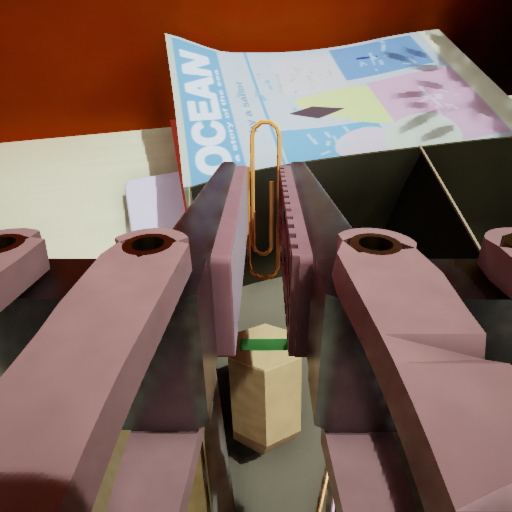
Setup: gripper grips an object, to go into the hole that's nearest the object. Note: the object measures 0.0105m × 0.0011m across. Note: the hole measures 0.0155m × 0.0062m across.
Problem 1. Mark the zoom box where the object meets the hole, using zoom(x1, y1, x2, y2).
zoom(150, 140, 430, 420)
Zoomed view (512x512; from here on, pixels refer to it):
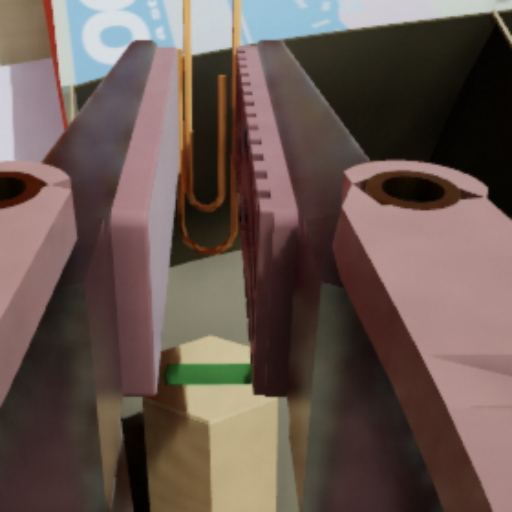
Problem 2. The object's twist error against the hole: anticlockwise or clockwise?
The twist error is clockwise.
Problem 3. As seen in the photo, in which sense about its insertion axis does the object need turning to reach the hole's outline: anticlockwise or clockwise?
anticlockwise
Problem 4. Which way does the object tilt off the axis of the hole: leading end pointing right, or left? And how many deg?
1° left
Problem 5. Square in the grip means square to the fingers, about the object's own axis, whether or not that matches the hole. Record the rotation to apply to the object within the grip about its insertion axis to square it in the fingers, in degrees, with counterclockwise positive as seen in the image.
+12°
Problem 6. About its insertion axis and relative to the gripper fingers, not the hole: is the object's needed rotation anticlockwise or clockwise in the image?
anticlockwise
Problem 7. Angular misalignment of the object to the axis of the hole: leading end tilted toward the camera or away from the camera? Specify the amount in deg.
1° toward
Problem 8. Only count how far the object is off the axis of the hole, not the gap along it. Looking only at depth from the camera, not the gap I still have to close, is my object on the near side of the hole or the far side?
It's on the far side.
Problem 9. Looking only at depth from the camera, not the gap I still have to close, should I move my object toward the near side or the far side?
Toward the near side.
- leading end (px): (207, 254)
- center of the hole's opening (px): (210, 374)
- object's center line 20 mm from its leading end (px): (207, 141)
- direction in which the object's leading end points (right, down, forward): [0.01, 0.94, 0.34]
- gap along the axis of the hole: 22.0 mm
